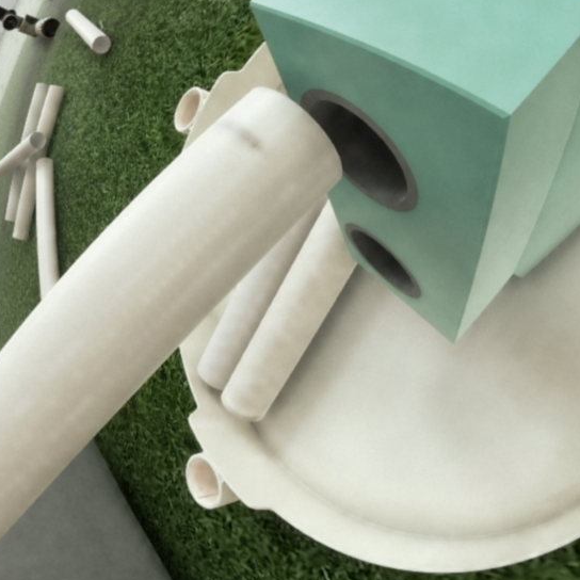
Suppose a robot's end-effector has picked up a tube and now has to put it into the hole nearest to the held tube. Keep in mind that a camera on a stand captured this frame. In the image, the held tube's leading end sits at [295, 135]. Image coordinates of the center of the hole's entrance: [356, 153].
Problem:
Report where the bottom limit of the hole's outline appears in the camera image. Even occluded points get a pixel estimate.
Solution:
[399, 202]
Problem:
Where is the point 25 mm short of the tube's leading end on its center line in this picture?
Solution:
[218, 209]
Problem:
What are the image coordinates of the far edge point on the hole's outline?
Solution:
[338, 164]
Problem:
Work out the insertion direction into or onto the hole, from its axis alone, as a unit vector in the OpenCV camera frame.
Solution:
[0.71, -0.69, 0.10]
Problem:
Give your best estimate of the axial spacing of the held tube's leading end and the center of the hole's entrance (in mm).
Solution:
6
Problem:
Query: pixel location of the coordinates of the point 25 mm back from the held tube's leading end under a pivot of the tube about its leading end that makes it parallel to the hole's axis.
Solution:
[216, 207]
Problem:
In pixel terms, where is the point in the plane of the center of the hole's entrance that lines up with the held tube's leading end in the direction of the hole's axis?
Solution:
[314, 119]
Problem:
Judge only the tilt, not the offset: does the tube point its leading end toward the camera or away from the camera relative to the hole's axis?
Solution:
Away
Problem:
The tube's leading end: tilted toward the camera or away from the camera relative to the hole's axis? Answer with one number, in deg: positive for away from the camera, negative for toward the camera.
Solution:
3
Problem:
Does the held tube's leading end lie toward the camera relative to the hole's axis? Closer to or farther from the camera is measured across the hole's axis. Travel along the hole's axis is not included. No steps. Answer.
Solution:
No
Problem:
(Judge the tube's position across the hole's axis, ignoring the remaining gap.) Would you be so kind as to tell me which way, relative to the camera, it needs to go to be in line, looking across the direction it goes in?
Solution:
Toward the camera
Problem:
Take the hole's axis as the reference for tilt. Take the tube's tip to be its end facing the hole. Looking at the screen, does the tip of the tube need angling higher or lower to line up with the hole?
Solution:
Lower
